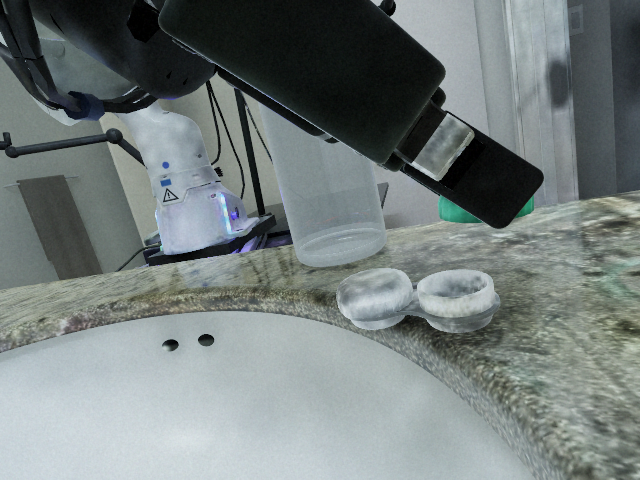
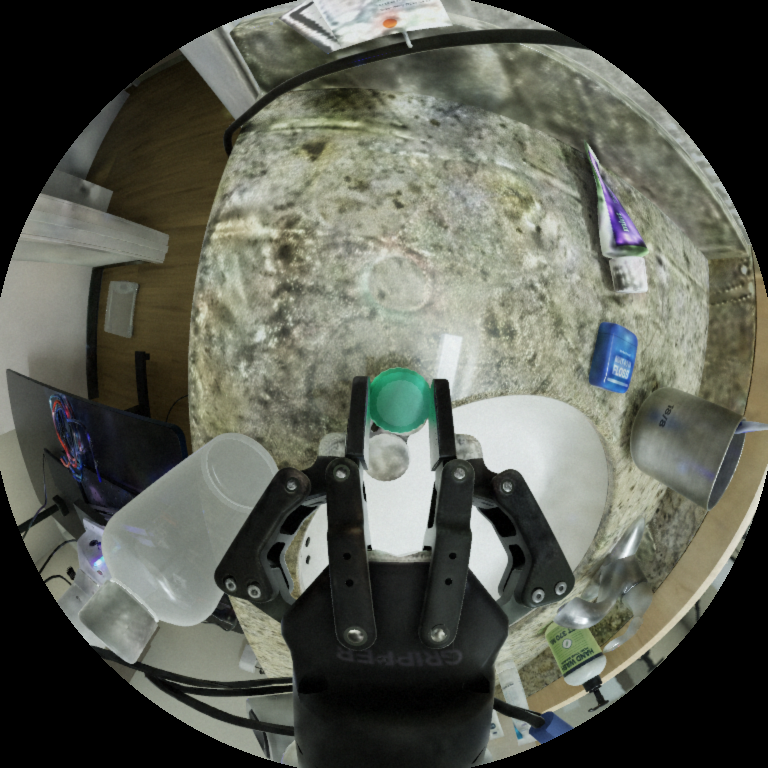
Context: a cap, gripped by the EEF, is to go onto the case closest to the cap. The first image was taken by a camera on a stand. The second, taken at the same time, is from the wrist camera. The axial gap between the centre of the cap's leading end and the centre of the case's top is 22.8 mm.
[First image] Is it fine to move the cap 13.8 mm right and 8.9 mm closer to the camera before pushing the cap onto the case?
Not yet. That move goes the wrong way. Tilt the cap's tail end 3 degrees left, pivoting on its leading end. Move the cap 13.8 mm left and 8.9 mm closer to the camera. Then guide it straight on.
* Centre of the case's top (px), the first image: (453, 282)
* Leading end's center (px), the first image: (484, 212)
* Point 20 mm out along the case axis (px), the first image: (445, 231)
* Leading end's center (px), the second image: (398, 399)
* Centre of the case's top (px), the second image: (405, 414)
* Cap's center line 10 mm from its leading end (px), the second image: (400, 403)
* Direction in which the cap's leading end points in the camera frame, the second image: [0.00, -0.14, 0.99]
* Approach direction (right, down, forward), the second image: [-0.01, -0.20, 0.98]
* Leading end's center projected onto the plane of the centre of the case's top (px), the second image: (396, 389)
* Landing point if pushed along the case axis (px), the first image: (491, 270)
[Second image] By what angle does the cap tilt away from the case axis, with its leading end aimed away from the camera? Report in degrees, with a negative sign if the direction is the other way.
3
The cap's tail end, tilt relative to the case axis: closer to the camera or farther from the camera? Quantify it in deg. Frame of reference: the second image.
Closer, 3 degrees
